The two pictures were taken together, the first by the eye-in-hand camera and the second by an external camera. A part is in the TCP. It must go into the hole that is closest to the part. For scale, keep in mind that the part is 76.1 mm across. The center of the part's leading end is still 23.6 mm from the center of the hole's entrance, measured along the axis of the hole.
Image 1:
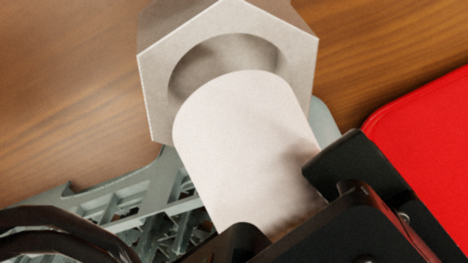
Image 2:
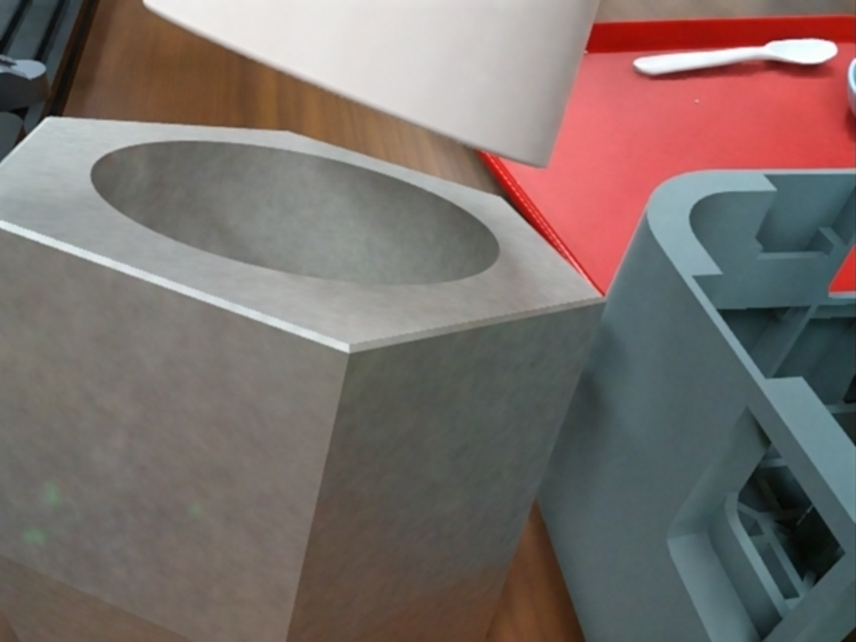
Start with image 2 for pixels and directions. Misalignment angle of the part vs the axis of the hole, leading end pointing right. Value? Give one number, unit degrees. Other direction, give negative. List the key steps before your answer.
Leading end at (356, 90)
10 mm back along its center line: (374, 36)
If it were straight, that would be at (366, 34)
The difference has a component of 8.5 px right
At about 5.63 px/mm, that's 8.5 / 5.63 = 1.5 mm
Its rear end leans asin(1.5 / 10) = 9° that way, so its leading end points left
Final answer: -9
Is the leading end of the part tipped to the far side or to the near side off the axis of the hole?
Near side
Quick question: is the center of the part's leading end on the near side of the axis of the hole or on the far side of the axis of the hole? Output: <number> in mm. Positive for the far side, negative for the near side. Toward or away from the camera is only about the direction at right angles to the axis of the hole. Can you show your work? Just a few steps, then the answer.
Image 2: leading end at (356, 90), hole at (307, 200)
Image 1: leading end at (235, 123), hole at (231, 92)
Let g be the gap along the axis, d the offset away from image 2's camera, and s the offset to the right in image 2
s ≈ 5.1 mm
In image 2 it looks 21.4 mm out along the axis: 0.96 g + 0.28 d = 21.4
In image 1 it looks -3.3 mm across the axis (right is positive): 0.99 d + 0.11 s = -3.3
Solving: g = 23.4 mm, d = -3.9 mm
Final answer: -3.9
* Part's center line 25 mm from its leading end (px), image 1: (250, 153)
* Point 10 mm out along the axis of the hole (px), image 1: (234, 101)
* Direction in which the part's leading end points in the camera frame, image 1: [-0.32, -0.67, 0.67]
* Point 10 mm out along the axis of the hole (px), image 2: (316, 151)
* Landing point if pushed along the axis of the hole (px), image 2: (332, 211)
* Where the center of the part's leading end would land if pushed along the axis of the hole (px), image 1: (229, 101)
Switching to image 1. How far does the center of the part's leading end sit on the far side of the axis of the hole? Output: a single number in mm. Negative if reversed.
5.6
